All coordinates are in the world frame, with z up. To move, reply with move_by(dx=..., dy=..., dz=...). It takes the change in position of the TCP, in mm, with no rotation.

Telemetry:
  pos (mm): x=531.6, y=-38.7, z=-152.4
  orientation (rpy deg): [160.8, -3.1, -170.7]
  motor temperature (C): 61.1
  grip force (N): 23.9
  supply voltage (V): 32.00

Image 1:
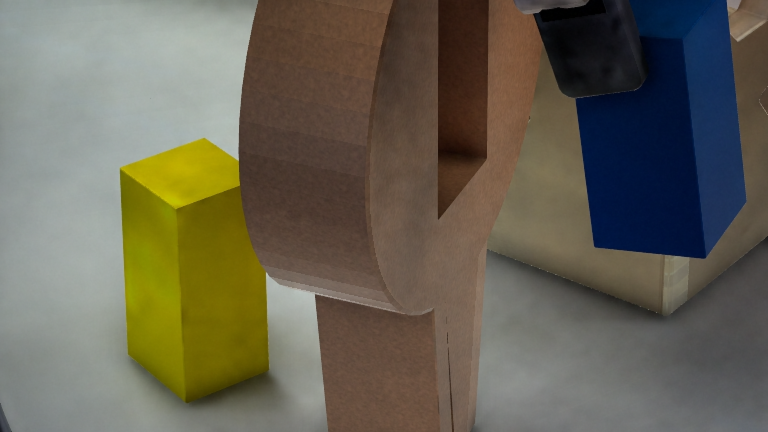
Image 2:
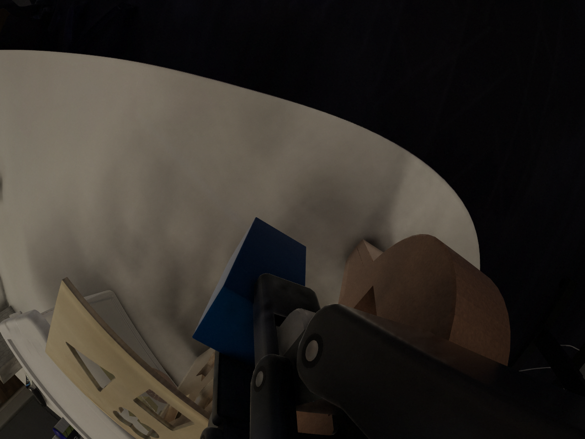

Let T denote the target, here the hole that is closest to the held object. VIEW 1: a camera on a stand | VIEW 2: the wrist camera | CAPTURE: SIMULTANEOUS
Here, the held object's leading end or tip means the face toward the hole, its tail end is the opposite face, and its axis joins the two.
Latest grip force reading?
23.9 N
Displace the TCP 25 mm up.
move_by(dx=0.0, dy=0.0, dz=25.0)
